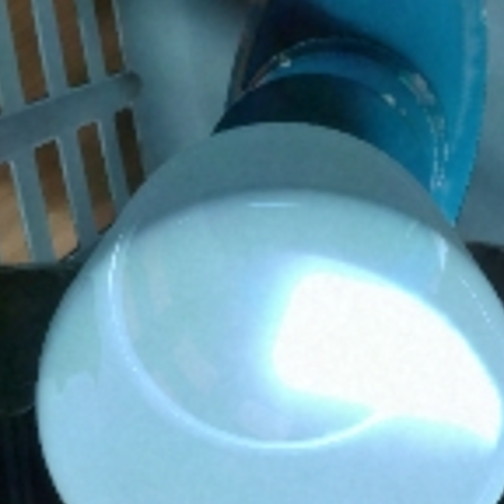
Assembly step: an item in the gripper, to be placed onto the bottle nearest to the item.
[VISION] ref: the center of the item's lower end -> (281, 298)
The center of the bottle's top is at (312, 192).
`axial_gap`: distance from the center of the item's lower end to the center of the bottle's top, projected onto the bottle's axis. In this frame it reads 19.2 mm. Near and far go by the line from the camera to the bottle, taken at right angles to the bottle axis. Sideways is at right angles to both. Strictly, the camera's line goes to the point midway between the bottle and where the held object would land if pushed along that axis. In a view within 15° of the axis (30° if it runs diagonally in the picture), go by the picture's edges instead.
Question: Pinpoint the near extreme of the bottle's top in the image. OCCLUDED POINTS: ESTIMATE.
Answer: (365, 87)
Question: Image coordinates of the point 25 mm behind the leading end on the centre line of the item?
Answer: (280, 422)
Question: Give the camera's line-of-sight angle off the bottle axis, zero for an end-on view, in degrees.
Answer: 16°
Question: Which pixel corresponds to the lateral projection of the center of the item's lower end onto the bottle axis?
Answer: (283, 243)
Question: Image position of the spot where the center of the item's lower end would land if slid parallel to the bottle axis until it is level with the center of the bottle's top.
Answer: (310, 239)
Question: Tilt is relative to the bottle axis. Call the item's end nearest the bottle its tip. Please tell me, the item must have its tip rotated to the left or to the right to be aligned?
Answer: To the right.
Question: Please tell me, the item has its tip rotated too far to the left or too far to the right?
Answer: Too far to the left.
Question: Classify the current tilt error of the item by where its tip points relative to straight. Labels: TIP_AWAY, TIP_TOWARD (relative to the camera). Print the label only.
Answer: TIP_AWAY
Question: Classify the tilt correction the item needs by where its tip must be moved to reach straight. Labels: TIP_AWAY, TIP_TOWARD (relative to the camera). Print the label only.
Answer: TIP_TOWARD
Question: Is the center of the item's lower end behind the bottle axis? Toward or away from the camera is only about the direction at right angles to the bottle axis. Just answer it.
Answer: Yes
